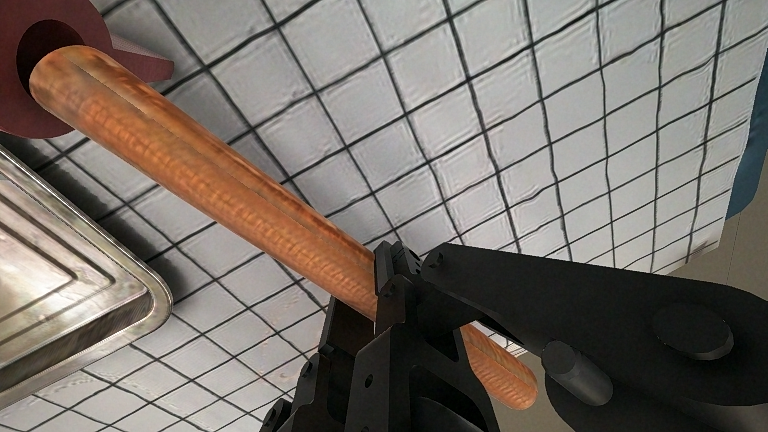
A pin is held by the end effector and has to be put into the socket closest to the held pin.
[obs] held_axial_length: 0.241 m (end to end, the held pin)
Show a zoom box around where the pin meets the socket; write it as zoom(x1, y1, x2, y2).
zoom(0, 0, 420, 420)
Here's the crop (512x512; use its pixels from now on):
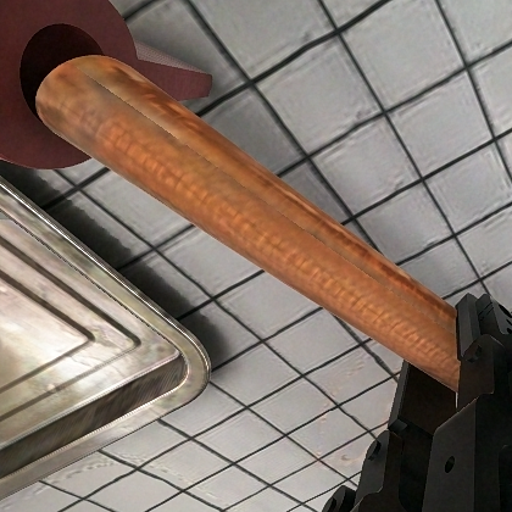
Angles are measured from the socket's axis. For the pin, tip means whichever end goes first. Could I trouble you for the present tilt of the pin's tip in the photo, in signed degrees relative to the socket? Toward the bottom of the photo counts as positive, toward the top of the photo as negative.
-17°
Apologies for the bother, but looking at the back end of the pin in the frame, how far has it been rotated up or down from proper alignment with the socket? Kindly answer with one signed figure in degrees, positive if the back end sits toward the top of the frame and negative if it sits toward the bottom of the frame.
-17°
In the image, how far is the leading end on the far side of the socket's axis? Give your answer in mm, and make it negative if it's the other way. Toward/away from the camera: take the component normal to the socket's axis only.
-3.8
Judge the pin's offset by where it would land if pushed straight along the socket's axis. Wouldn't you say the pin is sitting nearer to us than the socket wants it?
Yes
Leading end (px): (87, 94)
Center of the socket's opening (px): (70, 82)
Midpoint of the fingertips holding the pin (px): (455, 348)
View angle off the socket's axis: 57°
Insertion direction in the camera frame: [-0.87, -0.34, -0.36]
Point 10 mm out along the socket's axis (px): (118, 102)
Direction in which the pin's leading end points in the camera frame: [-0.74, -0.60, -0.31]
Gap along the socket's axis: 6.0 mm
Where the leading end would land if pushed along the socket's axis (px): (55, 82)
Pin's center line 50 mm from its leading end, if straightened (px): (293, 179)
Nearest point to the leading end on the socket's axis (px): (100, 94)
